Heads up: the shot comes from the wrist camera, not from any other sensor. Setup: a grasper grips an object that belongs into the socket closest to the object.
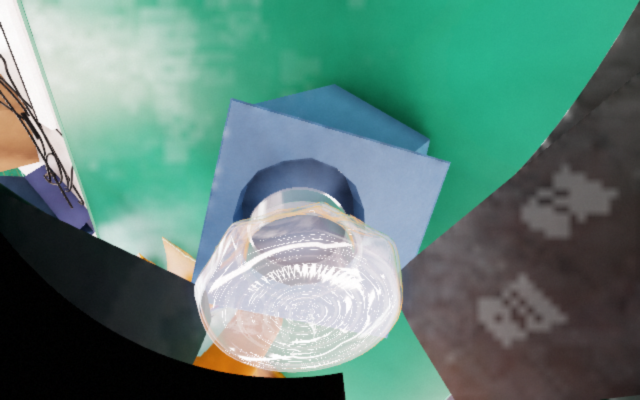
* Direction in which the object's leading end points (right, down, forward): [-0.10, -0.51, 0.85]
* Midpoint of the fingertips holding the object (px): (301, 295)
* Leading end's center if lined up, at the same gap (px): (301, 231)
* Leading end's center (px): (298, 231)
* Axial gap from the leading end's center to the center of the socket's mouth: 8.2 mm
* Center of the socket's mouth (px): (300, 225)
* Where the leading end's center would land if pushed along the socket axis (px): (298, 225)
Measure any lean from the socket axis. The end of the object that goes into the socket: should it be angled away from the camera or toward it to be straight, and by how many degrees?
Away from the camera, 18.1°
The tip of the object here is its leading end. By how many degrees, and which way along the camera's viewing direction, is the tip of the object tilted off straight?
18.1° toward the camera
